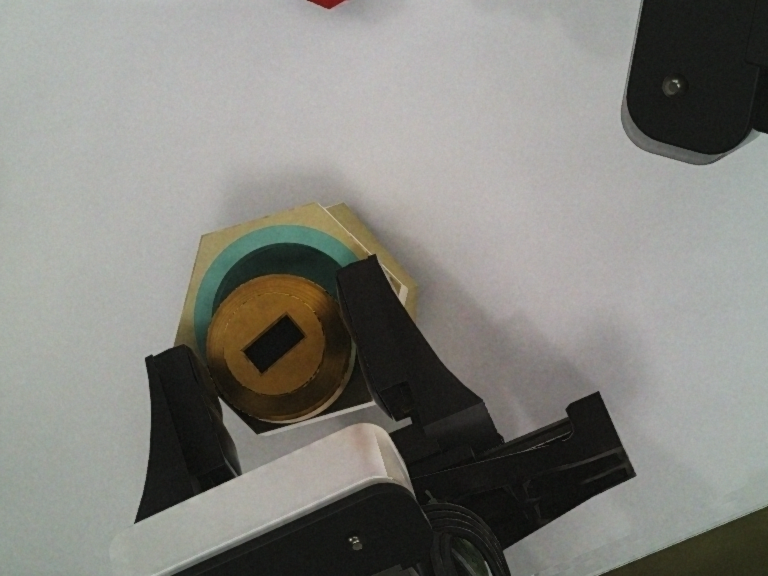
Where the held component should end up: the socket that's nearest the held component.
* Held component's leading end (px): (283, 350)
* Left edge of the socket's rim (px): (211, 318)
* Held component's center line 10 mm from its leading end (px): (277, 346)
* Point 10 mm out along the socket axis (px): (281, 315)
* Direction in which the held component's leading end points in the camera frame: [0.13, 0.13, 0.98]
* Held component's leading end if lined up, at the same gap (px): (285, 317)
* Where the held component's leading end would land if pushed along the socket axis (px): (284, 350)
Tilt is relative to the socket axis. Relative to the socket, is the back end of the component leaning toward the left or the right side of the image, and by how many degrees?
Toward the left side, 2 degrees
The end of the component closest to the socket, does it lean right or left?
It leans right.
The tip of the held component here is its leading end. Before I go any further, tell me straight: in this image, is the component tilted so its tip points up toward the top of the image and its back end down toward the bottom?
No
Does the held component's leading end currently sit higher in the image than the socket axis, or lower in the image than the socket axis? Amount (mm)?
10 mm lower
